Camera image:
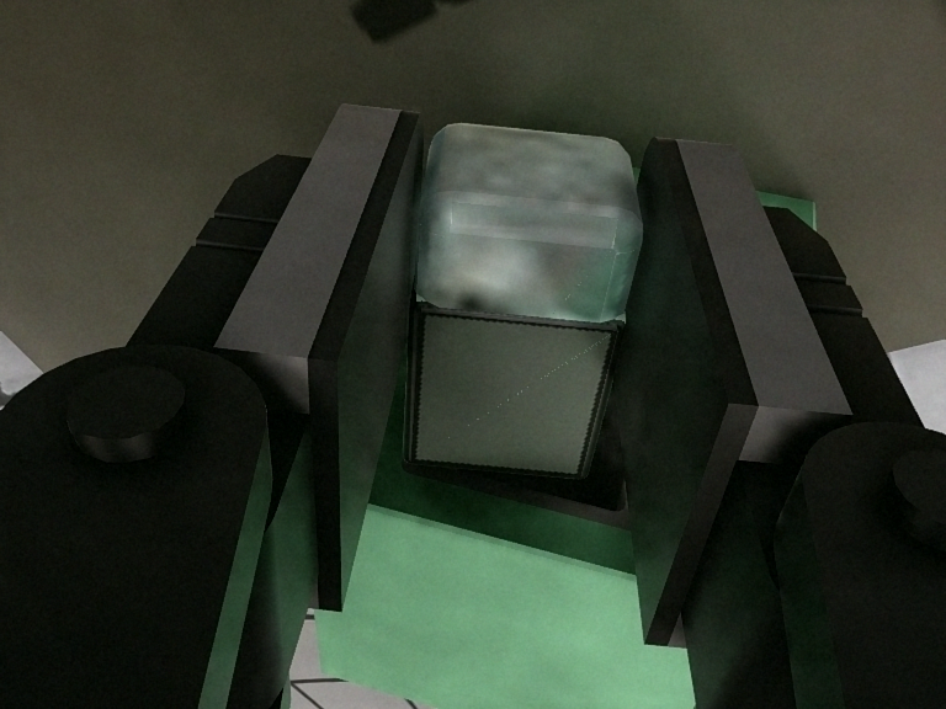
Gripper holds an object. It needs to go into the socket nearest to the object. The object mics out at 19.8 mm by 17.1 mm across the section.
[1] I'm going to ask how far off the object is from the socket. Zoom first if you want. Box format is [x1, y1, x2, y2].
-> [240, 100, 800, 660]
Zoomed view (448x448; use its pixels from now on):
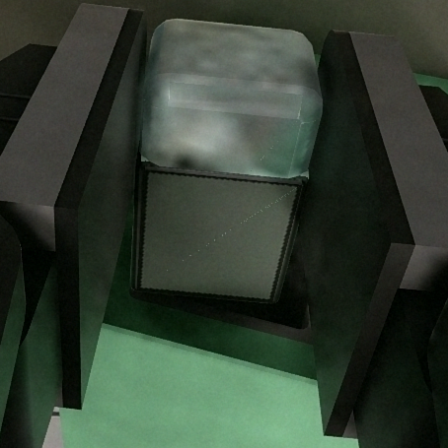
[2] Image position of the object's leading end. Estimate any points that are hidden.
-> (205, 255)
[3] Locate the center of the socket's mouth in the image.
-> (241, 260)
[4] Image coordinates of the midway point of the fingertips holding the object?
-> (226, 128)
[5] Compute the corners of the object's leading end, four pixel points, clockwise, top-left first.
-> (140, 209), (272, 222), (278, 307), (128, 294)
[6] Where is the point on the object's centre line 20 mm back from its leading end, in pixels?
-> (222, 140)
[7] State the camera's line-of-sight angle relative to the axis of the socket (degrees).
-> 43.8 degrees
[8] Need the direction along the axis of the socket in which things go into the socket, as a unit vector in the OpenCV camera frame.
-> [-0.06, 0.74, 0.67]
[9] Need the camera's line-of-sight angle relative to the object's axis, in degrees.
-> 44.9 degrees
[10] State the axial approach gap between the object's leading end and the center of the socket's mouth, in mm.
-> 2 mm
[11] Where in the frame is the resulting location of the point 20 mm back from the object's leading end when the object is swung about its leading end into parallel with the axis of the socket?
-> (218, 142)
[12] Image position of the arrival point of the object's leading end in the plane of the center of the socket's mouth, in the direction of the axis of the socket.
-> (204, 264)
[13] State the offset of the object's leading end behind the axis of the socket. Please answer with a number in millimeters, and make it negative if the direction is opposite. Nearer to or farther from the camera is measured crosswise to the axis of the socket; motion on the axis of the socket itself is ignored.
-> -2
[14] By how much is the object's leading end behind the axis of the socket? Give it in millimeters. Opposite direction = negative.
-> -2
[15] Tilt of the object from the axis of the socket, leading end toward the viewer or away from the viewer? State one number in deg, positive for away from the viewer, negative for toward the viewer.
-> -1.3
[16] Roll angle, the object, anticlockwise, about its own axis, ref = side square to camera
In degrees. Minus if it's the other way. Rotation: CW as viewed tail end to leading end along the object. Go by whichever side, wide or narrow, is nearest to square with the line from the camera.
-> 4.7
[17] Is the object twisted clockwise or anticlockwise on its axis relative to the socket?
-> anticlockwise
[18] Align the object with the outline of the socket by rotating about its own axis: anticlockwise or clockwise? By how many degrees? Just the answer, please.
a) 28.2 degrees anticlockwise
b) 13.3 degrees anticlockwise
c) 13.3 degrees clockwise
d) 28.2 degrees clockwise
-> c
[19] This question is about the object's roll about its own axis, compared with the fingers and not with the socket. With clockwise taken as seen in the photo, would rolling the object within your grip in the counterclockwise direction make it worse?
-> Yes
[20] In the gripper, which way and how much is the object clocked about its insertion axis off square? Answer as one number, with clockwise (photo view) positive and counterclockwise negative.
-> -1.8°
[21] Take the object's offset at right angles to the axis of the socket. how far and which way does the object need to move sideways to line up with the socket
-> 5 mm right
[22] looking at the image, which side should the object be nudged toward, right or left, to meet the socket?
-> right
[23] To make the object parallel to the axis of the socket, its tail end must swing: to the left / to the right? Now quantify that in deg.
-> left, 1.4 degrees
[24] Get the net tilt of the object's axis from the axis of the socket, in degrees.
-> 1.9 degrees
